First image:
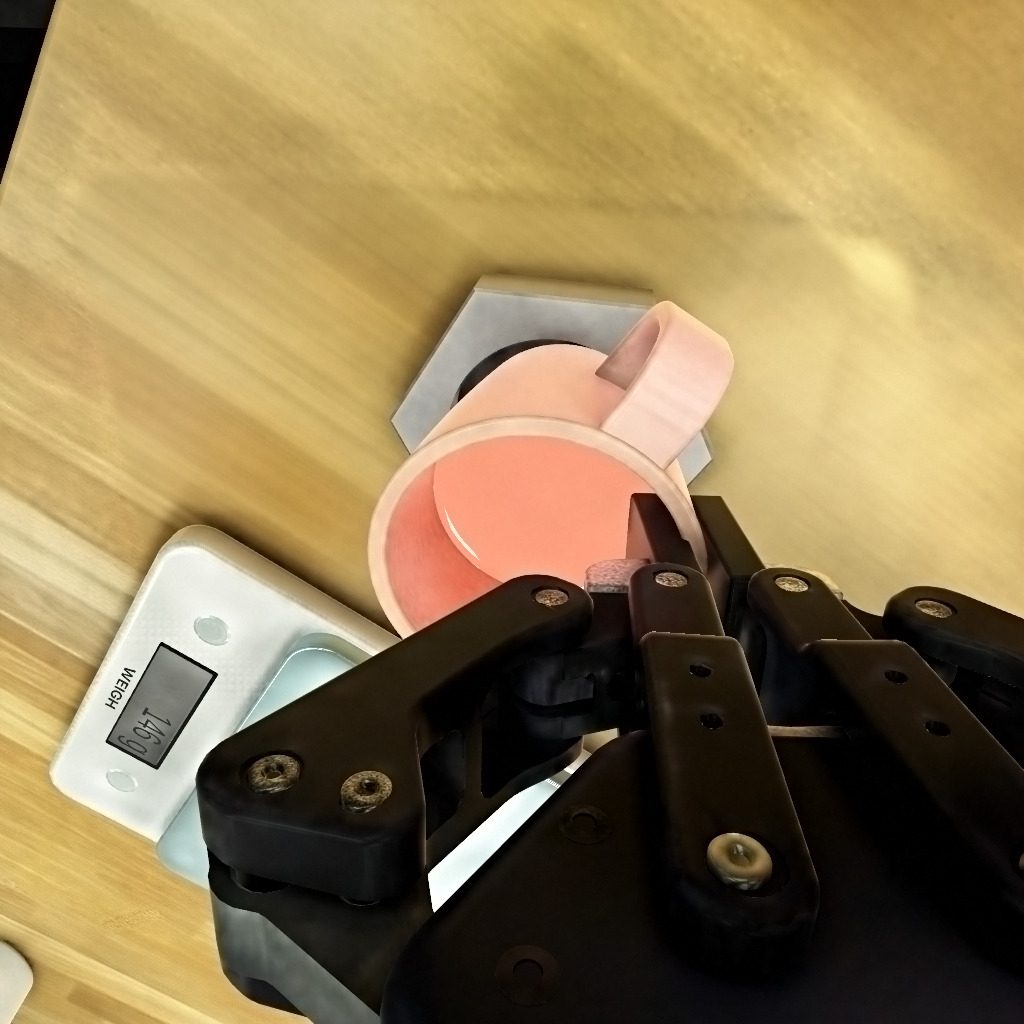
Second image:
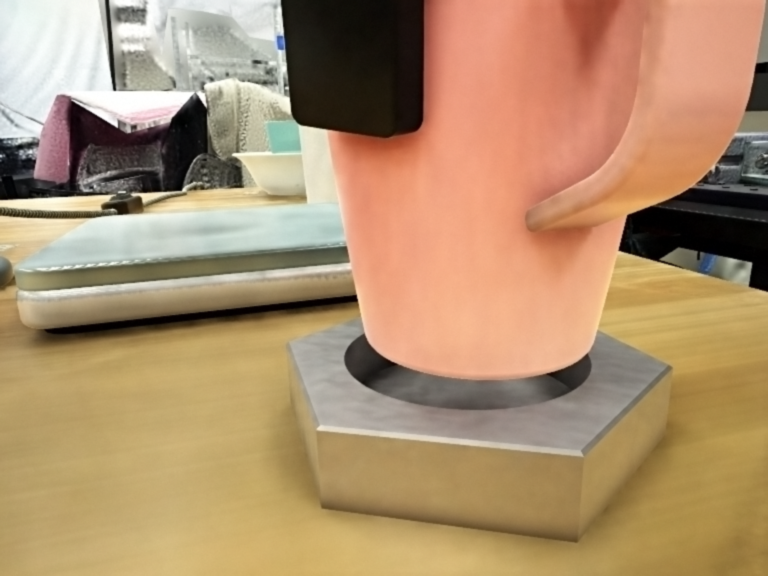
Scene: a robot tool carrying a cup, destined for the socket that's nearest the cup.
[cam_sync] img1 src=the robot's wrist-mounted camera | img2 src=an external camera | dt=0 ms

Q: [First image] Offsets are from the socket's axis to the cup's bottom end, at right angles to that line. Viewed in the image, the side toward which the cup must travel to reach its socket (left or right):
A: Left

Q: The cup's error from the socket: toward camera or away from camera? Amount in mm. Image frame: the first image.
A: Toward camera, 6 mm.

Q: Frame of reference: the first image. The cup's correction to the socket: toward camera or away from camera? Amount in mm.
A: Away from camera, 6 mm.
